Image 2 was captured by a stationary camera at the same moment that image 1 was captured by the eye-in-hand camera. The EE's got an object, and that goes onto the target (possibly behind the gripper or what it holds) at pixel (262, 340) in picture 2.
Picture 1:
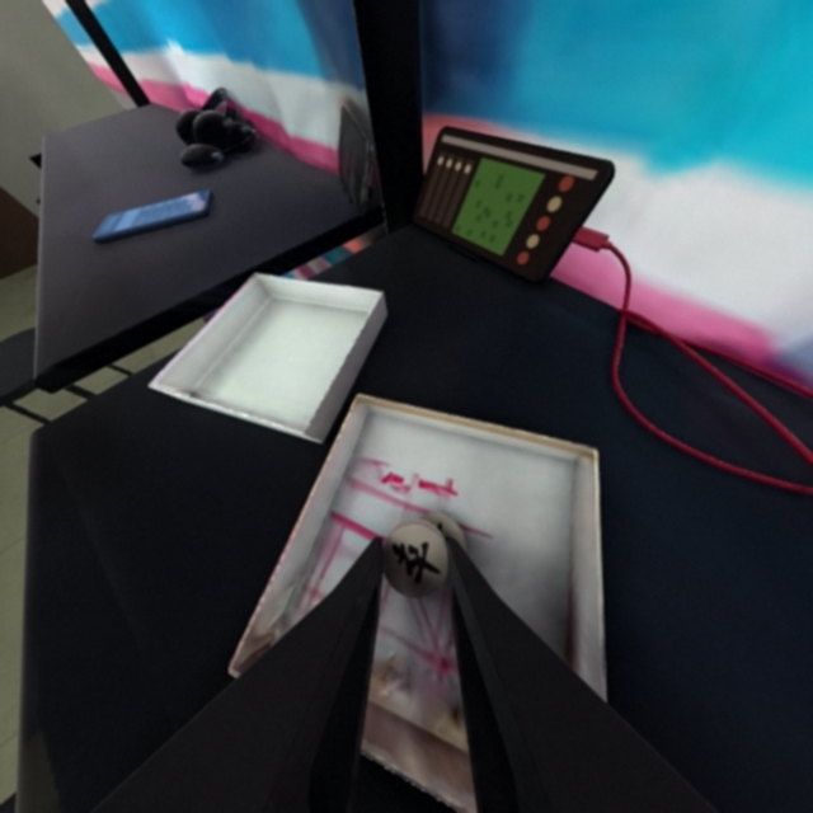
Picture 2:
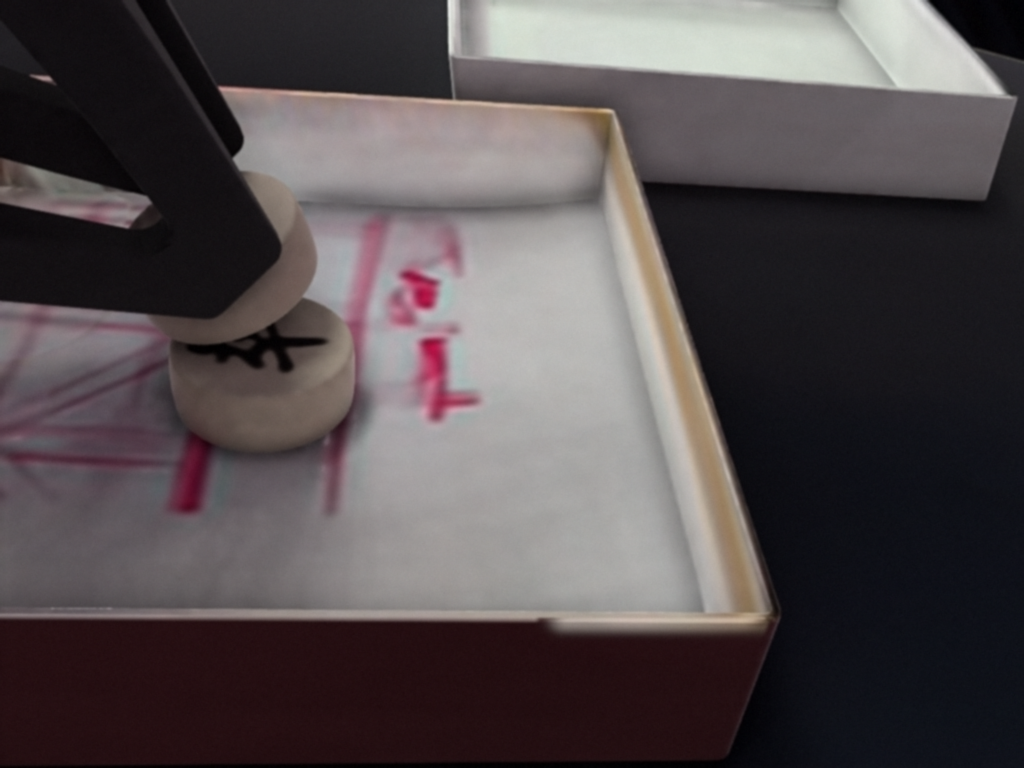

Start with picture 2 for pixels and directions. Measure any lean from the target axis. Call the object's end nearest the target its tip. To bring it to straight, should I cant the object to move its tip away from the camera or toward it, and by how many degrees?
Tip toward the camera, 6°
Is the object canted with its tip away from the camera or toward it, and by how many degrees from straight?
Tip away from the camera, 6°
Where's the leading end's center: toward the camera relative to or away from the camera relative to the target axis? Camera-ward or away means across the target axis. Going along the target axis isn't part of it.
Away
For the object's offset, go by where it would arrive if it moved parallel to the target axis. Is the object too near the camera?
No
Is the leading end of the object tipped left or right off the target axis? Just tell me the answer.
Right
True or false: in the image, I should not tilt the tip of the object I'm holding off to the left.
False
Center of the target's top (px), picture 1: (436, 544)
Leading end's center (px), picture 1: (415, 550)
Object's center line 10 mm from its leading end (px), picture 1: (415, 560)
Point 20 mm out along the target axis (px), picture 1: (435, 544)
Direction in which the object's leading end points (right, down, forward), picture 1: [0.04, 0.19, 0.98]
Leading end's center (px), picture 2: (233, 281)
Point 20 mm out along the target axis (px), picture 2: (255, 220)
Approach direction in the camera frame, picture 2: [-0.09, 0.78, 0.62]
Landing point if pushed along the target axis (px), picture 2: (235, 308)
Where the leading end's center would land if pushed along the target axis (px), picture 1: (416, 550)
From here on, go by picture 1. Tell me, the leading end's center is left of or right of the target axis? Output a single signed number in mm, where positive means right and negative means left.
-8.8
